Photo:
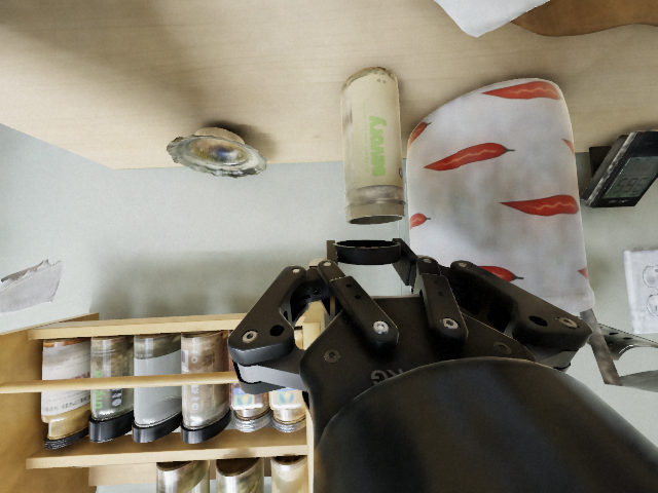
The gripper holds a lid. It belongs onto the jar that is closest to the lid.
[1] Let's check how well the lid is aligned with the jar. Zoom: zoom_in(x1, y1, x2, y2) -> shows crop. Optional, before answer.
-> zoom_in(270, 170, 410, 310)
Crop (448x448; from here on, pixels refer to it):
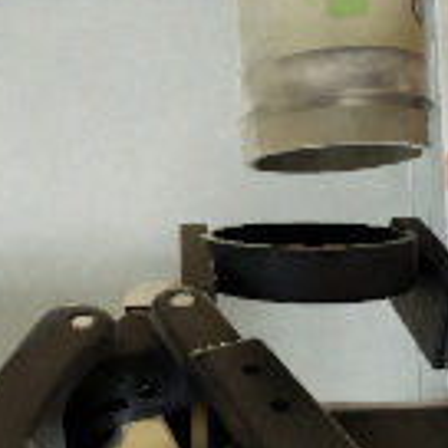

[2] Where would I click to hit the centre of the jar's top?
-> x=334, y=160

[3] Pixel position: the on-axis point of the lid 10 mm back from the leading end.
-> x=306, y=274

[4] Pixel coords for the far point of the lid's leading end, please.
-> x=308, y=221

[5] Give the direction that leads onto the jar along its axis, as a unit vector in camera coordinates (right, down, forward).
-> [-0.04, -1.00, 0.05]

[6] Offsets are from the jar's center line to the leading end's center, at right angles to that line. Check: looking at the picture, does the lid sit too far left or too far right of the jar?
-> Too far left

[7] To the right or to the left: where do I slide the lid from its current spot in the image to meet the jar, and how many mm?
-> To the right, 7 mm

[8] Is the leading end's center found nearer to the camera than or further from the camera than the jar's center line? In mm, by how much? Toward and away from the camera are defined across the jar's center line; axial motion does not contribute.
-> Hard to tell from this view: probably between 14 mm nearer and 7 mm further. I'd look again from closer, or from another side.

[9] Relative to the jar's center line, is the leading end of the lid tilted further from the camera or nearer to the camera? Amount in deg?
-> nearer, 10°

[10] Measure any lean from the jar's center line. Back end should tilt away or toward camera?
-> toward

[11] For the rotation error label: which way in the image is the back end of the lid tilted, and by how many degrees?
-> Left, 3°

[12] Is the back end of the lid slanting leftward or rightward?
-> It slants leftward.
